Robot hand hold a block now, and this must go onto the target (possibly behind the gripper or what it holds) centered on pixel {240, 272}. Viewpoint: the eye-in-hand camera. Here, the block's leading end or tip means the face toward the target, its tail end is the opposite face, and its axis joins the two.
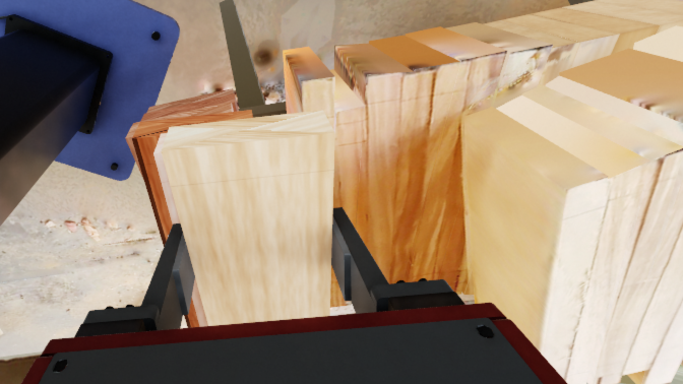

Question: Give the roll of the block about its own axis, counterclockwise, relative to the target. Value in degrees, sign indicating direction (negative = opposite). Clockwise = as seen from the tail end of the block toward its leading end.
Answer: 1
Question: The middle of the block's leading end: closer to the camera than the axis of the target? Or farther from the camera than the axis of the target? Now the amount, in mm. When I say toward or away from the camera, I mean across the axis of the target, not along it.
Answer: 21.1 mm closer
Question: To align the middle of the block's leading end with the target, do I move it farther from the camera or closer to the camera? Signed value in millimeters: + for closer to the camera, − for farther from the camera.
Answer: -21.1
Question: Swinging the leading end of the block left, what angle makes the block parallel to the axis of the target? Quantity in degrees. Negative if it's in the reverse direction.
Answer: 1
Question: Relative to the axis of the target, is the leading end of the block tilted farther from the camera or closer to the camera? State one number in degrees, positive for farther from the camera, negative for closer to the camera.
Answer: -1
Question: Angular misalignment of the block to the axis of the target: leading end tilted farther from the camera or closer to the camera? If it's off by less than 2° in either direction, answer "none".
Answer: none
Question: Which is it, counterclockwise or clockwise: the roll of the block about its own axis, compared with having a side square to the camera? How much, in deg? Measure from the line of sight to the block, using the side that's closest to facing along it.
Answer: 1° counterclockwise
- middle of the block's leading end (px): (262, 259)
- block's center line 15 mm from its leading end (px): (264, 280)
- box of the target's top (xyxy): [152, 138, 299, 359]
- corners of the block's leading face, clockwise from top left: (169, 126), (323, 109), (321, 343), (224, 351)
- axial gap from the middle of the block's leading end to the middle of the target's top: 9.2 mm
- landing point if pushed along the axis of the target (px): (260, 248)
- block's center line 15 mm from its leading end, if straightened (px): (264, 279)
